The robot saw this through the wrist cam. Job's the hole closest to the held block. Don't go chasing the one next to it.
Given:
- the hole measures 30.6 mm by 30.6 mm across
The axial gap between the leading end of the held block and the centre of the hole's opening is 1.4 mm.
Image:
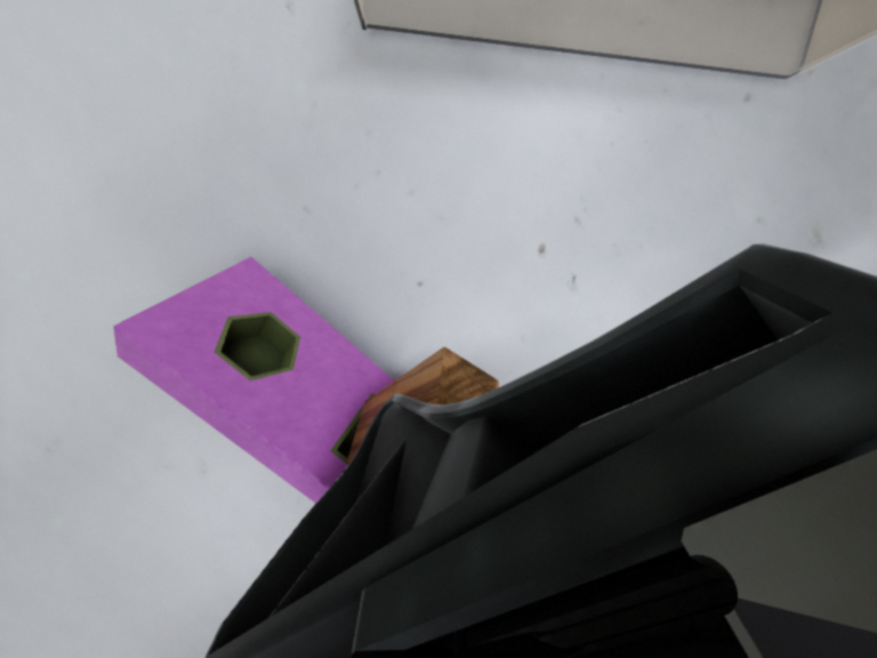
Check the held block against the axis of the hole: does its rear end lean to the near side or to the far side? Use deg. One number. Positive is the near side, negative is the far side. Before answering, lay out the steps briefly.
Leading end at (383, 441)
50 mm back along its center line: (455, 404)
If it were straight, that would be at (449, 406)
The difference has a component of 6.5 px to the far side
At about 1.97 px/mm, that's 6.5 / 1.97 = 3.3 mm
Its rear end leans asin(3.3 / 50) = 4° that way, so its leading end points to the near side
=> -4

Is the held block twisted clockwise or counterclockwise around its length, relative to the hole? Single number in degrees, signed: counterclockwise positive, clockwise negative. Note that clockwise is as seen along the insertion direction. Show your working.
Across its leading end, its midline runs from (375, 474) to (389, 413)
Matched to the hole, that would run from (367, 469) to (396, 417)
So it's rolled about 17° counterclockwise
=> +17

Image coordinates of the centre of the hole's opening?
(381, 442)

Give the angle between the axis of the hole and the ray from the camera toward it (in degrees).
31°

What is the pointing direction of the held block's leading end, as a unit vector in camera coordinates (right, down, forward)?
[-0.64, 0.48, 0.60]

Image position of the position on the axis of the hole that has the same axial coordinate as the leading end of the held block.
(383, 441)
